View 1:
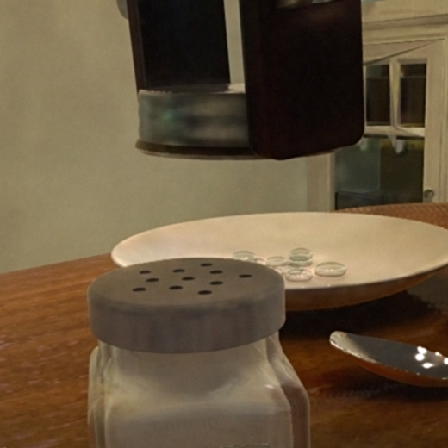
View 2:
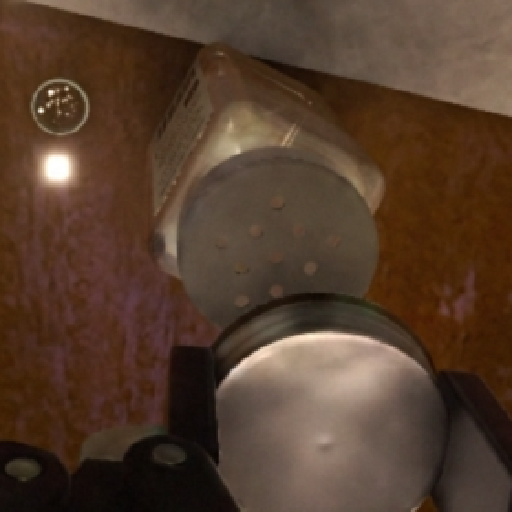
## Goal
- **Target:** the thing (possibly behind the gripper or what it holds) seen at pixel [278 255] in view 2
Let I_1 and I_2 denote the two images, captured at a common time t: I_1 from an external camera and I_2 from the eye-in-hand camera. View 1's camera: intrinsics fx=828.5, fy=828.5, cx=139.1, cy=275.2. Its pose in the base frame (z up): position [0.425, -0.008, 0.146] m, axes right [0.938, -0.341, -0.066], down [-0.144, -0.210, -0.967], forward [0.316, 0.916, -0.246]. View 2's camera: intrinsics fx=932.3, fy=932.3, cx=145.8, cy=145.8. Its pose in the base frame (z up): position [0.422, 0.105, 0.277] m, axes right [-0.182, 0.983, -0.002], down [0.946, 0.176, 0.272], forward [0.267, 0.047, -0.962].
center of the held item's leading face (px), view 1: (238, 147)
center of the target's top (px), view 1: (184, 278)
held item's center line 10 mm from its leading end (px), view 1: (238, 99)
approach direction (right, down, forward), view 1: [0.07, 0.97, 0.25]
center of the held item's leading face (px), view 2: (314, 400)
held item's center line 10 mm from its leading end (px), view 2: (322, 433)
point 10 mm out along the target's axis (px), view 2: (285, 275)
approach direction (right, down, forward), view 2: [0.00, -0.27, 0.96]
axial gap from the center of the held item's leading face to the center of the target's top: 24.7 mm
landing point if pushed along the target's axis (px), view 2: (293, 336)
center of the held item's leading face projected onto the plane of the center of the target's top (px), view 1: (242, 260)
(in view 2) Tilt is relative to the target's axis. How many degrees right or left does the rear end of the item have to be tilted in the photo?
2.3° right.
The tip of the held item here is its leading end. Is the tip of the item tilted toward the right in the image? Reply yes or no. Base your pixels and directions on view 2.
yes
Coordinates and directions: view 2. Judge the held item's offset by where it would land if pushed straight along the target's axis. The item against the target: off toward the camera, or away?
away
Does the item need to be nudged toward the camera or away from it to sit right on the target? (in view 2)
Toward it
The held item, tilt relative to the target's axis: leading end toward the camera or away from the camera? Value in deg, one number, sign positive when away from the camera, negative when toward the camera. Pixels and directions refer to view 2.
-1.1
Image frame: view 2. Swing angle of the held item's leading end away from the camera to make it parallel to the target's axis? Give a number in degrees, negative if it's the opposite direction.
+1.1
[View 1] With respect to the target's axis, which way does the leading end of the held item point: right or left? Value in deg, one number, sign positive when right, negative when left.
-2.5
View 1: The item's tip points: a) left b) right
a
